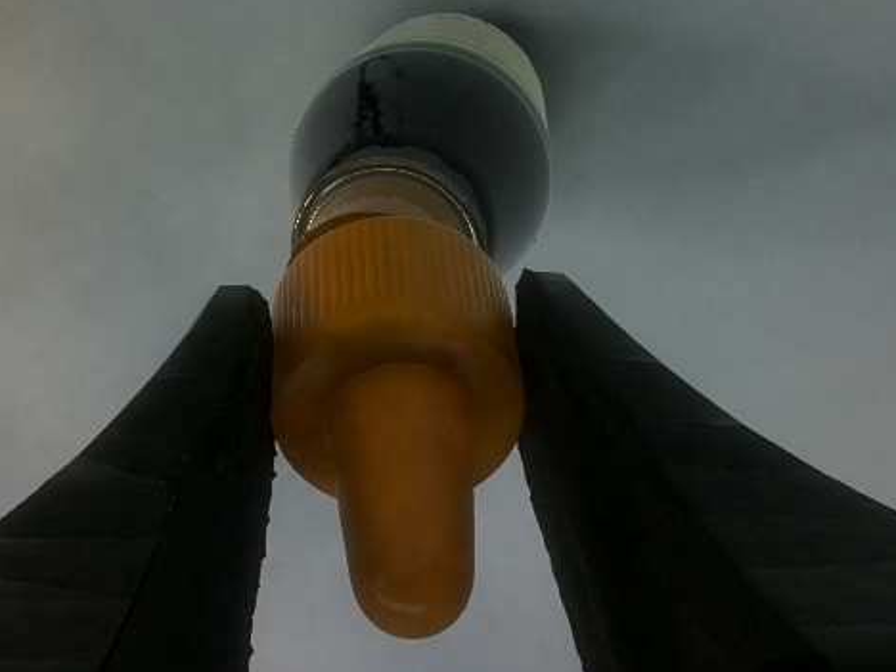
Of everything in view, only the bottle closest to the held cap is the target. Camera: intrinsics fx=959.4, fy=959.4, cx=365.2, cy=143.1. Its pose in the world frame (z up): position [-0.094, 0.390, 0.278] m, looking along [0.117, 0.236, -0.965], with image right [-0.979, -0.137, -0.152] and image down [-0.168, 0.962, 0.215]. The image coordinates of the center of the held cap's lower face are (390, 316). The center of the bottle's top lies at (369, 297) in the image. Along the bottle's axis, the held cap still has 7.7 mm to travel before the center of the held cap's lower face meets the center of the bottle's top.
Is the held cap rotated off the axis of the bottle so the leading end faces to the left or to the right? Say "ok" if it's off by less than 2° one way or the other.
left
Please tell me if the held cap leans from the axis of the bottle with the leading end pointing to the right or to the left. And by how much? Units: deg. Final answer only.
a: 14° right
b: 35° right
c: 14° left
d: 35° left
c
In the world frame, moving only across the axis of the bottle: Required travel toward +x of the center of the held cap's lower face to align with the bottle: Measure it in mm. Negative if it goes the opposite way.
3.8
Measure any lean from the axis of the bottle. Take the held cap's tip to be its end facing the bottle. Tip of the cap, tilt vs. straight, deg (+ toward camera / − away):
9°
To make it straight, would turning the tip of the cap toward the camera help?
No
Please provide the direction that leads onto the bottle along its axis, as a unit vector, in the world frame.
[0.00, 0.00, -1.00]
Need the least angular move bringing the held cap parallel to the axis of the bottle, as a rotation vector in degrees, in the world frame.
[11, 12, 0]
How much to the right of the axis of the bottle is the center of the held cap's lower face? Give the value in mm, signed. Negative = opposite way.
3.5
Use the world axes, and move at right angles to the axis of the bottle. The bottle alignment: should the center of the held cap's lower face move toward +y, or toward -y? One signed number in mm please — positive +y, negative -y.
1.1
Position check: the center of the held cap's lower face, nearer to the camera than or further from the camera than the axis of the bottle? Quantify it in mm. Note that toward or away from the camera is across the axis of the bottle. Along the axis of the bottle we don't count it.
1.8 mm nearer
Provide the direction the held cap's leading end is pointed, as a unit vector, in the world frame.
[0.20, -0.20, -0.96]
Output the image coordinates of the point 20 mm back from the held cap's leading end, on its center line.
(399, 420)
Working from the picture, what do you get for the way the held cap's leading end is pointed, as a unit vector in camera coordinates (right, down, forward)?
[-0.03, -0.43, 0.90]
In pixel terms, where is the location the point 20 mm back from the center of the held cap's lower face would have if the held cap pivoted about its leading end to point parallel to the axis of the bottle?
(367, 385)
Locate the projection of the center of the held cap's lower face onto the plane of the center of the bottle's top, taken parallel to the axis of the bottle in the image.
(397, 295)
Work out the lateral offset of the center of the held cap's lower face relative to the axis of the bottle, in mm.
4.0
